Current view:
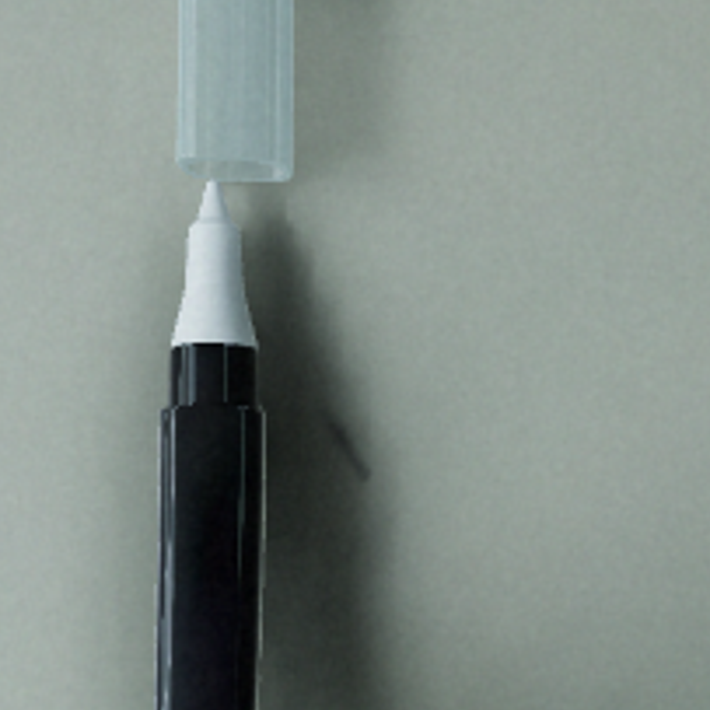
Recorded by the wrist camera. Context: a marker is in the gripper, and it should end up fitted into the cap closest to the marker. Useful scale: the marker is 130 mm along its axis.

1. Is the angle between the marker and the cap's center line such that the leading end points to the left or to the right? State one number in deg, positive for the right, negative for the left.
-1.7
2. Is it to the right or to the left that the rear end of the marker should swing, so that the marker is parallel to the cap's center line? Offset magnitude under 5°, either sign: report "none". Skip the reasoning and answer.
none
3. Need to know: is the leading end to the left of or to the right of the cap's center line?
left
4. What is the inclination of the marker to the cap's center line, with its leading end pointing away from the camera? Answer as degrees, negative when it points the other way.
7.8
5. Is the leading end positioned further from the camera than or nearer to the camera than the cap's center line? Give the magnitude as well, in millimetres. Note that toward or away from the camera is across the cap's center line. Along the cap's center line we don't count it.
2.1 mm further
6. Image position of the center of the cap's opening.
(235, 170)
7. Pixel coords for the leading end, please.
(213, 178)
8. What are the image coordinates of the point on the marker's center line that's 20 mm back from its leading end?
(214, 377)
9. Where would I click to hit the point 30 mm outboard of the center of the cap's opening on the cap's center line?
(224, 479)
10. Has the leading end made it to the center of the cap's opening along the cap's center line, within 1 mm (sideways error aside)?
yes
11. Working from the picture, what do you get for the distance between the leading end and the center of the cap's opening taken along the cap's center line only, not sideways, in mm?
0.5
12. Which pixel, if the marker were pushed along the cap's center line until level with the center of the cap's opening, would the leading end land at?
(214, 173)
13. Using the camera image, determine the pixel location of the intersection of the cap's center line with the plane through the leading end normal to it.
(235, 175)
